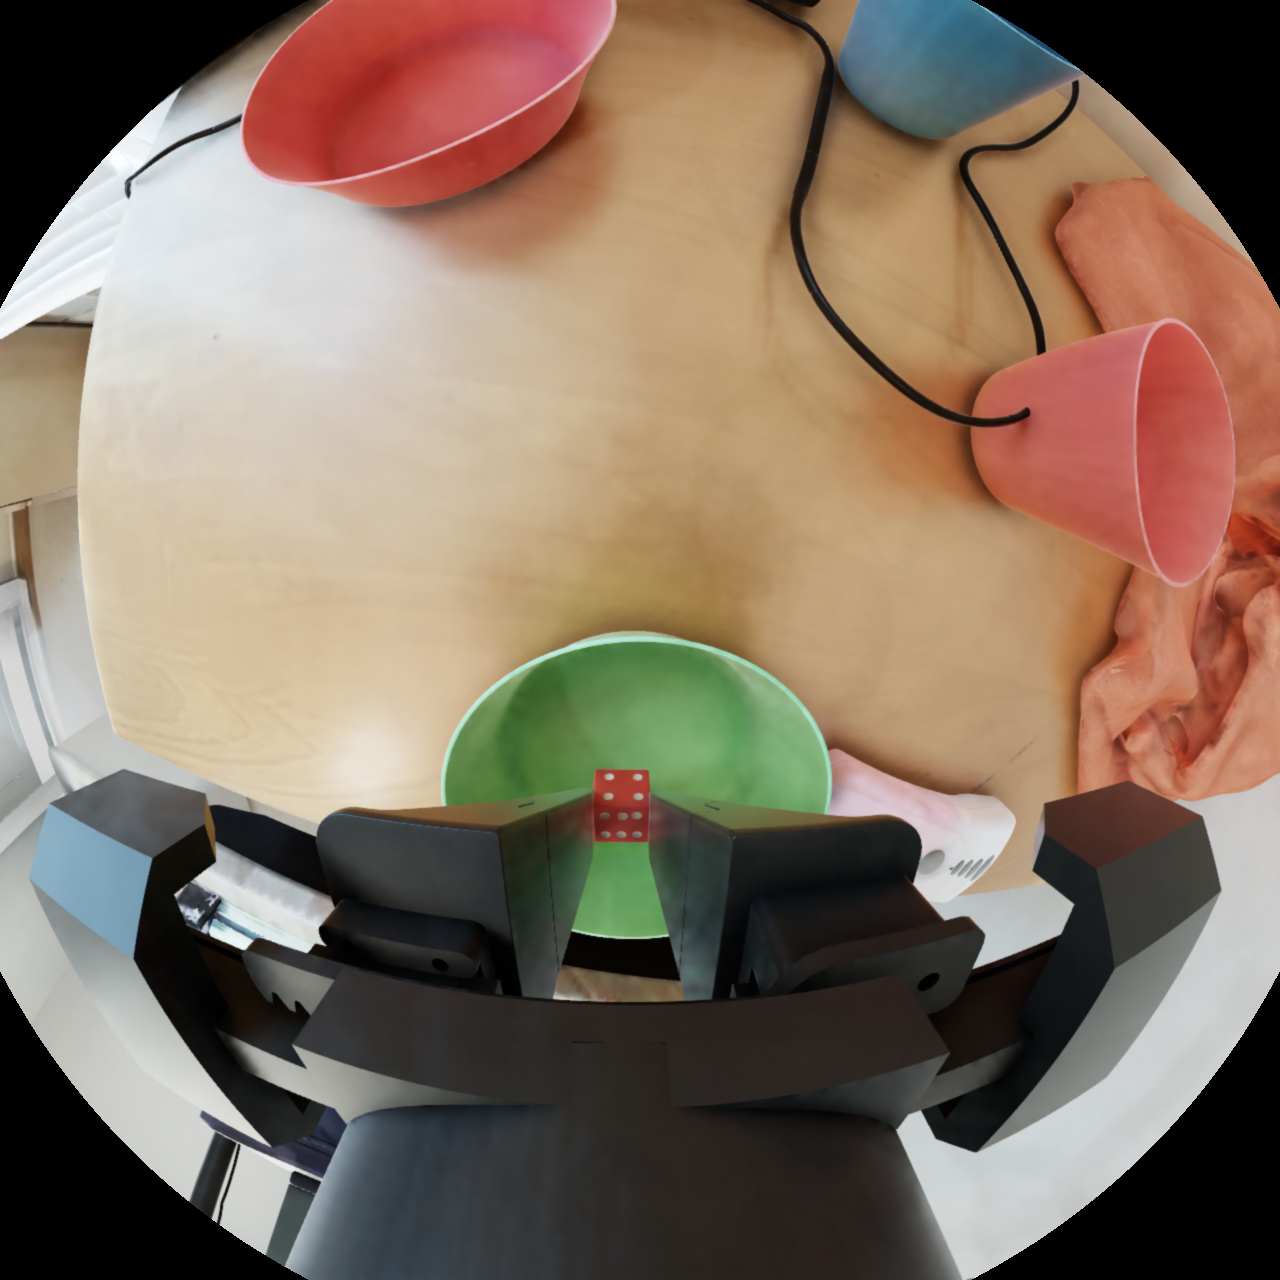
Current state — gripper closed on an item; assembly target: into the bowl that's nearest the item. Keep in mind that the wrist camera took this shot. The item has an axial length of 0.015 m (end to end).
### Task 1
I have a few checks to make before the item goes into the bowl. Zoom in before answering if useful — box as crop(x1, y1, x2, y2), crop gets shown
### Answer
crop(320, 200, 1010, 890)
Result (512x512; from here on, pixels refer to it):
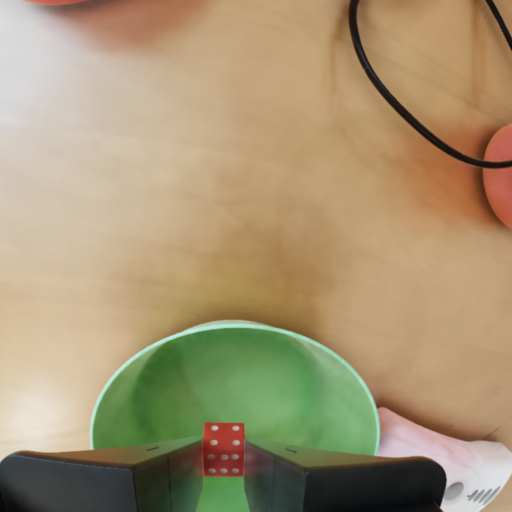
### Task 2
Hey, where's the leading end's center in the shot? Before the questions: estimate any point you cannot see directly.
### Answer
(223, 435)
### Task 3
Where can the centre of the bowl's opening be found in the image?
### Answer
(236, 463)
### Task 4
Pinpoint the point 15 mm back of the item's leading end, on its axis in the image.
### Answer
(223, 465)
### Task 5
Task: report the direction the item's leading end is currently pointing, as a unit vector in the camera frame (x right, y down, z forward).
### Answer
[-0.02, -0.44, 0.90]
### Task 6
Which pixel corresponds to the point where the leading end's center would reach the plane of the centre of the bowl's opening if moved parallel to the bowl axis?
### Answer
(223, 433)
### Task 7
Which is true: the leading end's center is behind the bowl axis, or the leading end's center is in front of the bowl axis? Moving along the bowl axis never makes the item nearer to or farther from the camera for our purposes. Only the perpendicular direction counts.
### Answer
In front
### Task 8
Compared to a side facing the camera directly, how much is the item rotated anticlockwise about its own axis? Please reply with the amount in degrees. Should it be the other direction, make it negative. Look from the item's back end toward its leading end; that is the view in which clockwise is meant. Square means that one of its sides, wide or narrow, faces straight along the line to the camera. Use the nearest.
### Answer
+1
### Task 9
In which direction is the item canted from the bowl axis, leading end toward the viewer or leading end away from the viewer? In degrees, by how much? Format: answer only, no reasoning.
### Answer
Toward, 6°
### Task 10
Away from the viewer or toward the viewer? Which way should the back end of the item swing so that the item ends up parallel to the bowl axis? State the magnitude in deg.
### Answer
Toward, 6°
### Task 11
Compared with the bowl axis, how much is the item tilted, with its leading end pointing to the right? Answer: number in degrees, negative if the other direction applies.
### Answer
+1
